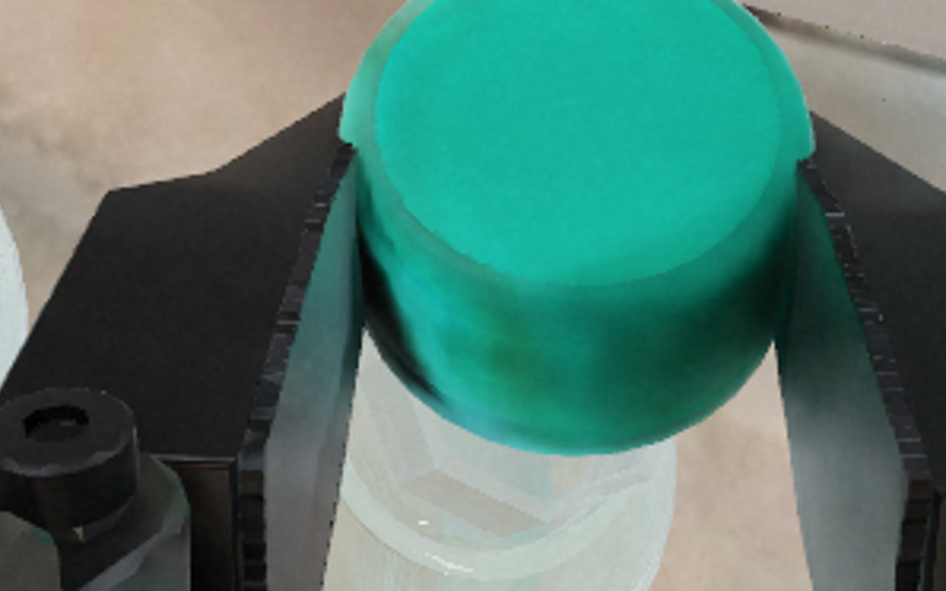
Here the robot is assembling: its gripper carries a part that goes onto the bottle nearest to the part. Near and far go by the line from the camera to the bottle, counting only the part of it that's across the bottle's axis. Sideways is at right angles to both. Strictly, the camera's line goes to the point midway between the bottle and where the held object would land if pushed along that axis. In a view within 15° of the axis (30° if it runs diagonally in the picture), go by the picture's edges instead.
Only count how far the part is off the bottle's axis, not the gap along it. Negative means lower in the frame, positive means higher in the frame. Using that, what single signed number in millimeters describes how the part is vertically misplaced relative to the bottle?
+5.6 mm
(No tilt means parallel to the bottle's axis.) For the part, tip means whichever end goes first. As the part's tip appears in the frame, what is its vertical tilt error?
Tip tilted down
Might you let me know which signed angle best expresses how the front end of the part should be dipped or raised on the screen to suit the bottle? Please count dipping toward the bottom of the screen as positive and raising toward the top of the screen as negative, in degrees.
-24°
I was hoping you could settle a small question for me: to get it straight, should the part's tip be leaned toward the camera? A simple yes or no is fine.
Yes
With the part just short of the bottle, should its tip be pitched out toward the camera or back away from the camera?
Out toward the camera
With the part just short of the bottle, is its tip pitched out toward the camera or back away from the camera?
Back away from the camera
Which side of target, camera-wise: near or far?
Near.
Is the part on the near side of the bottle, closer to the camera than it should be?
Yes
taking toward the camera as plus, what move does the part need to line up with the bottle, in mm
-2.6 mm
